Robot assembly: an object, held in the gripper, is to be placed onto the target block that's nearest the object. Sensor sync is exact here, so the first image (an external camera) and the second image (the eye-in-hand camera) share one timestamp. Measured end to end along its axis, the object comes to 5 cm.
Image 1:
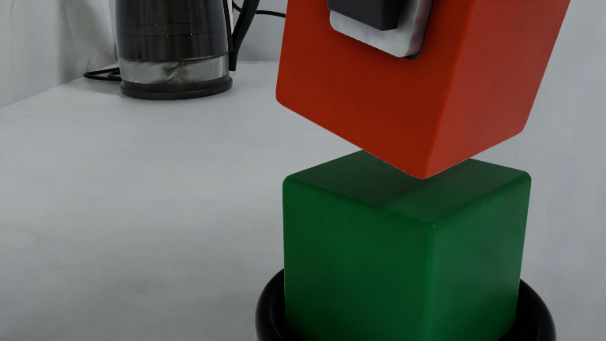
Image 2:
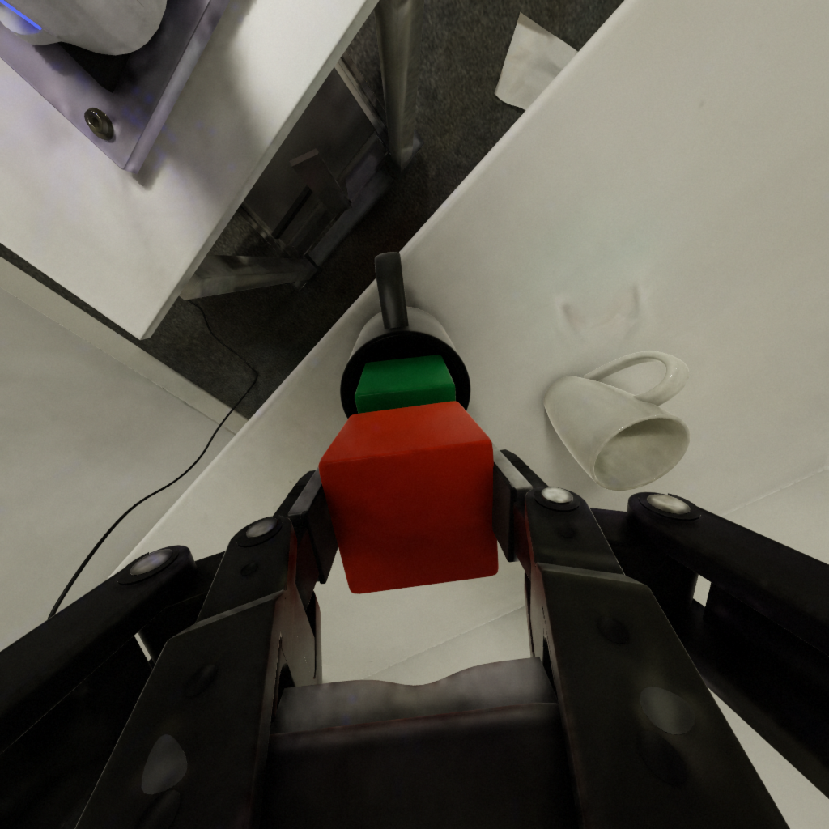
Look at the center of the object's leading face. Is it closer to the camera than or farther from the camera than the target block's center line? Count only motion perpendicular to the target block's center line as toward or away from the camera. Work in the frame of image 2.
Farther
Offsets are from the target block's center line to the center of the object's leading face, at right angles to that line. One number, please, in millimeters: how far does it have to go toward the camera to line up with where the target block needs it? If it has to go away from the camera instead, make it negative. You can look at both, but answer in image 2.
+3 mm
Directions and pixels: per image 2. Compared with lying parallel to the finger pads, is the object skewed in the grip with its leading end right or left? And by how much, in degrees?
Left, 1 degree
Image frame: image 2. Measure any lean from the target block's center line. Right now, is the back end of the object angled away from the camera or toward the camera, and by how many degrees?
Toward the camera, 14 degrees
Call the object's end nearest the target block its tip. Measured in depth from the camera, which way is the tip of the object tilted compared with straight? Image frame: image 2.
Away from the camera
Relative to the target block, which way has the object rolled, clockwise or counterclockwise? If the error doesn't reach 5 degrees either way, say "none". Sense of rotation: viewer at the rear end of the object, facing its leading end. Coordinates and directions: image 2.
none
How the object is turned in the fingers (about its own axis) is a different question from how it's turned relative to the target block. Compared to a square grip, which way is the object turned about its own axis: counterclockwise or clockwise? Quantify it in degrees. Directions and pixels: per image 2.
Counterclockwise, 1 degree
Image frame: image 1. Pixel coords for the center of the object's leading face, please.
(400, 117)
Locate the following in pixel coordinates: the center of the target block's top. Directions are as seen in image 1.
(407, 173)
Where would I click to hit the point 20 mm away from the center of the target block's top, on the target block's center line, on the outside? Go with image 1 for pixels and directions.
(410, 102)
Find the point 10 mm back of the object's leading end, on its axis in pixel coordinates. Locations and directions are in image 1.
(408, 83)
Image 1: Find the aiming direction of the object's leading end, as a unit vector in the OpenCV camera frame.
[-0.14, 0.86, 0.49]
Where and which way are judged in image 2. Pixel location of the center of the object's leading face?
(411, 455)
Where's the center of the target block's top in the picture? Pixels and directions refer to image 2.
(409, 432)
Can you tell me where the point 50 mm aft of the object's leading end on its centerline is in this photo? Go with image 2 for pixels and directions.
(415, 525)
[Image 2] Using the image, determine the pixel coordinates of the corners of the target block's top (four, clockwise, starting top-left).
(353, 395), (455, 384), (457, 463), (371, 472)
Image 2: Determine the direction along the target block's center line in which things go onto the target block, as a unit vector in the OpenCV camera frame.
[-0.05, -0.50, 0.87]
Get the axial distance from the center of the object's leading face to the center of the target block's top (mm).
15 mm
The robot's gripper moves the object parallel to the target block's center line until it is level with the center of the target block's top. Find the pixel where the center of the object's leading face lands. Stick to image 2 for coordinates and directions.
(409, 437)
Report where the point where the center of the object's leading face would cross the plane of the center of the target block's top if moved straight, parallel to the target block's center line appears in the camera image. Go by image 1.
(398, 170)
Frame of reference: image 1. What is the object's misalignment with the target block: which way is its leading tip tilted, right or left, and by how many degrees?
Left, 11 degrees
